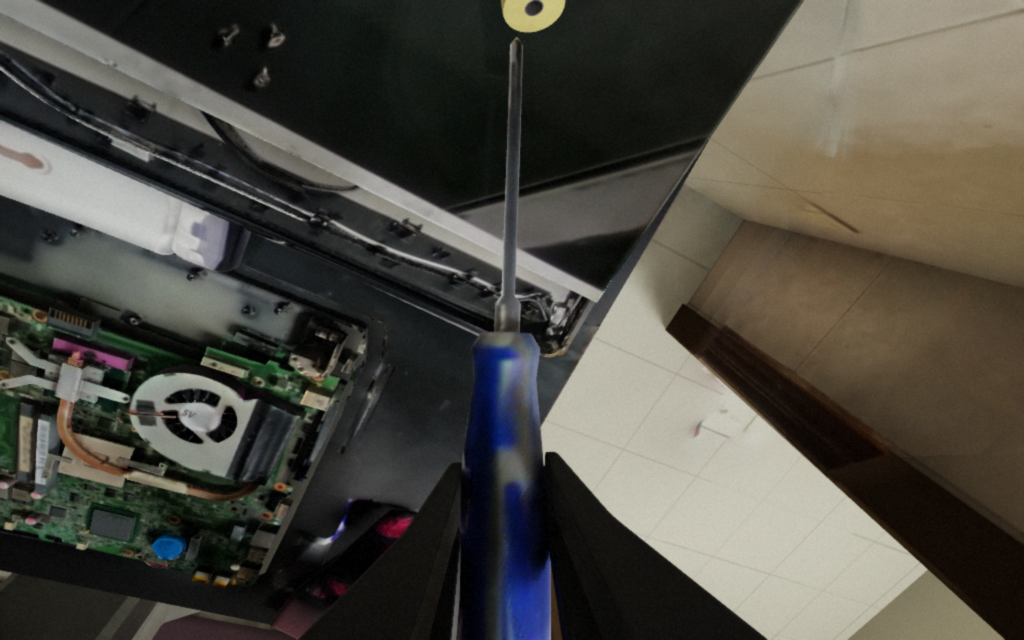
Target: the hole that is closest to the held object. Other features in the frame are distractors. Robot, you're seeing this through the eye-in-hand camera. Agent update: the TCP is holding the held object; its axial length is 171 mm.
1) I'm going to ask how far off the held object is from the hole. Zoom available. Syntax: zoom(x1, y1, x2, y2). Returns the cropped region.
zoom(400, 0, 590, 190)
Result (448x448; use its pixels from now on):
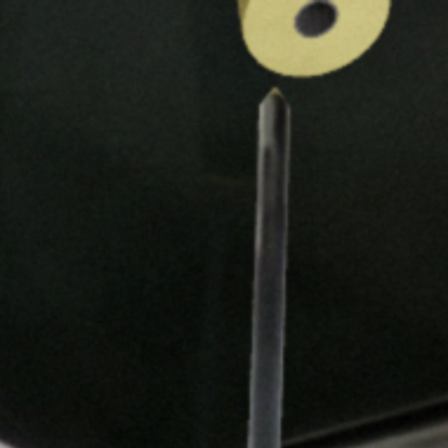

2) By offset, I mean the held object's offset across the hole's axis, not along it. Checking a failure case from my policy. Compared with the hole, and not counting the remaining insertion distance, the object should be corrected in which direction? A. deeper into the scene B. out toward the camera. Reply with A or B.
B

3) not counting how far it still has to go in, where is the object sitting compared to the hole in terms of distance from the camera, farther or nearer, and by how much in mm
farther, 2.4 mm

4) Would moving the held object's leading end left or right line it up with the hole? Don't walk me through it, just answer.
Right

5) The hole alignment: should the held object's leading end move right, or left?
Right

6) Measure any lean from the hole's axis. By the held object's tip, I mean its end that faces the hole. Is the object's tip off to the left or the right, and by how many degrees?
The right, 9°

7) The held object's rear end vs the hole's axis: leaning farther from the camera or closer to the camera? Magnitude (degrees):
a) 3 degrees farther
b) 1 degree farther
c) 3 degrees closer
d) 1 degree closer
c

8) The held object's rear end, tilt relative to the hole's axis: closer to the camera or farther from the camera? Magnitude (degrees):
Closer, 3 degrees

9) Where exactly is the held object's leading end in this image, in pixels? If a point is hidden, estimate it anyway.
(275, 86)

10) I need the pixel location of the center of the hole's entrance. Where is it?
(316, 19)

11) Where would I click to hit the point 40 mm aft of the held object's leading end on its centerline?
(267, 401)

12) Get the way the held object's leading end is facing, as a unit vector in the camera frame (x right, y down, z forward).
[0.02, -1.00, 0.09]

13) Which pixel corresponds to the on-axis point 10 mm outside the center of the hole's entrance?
(327, 98)

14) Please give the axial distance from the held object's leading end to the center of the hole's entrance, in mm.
5.1 mm

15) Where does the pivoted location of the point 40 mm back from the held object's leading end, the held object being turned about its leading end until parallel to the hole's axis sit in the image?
(320, 402)

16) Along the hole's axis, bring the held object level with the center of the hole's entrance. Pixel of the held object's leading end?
(269, 47)

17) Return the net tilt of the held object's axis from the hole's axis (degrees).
9 degrees
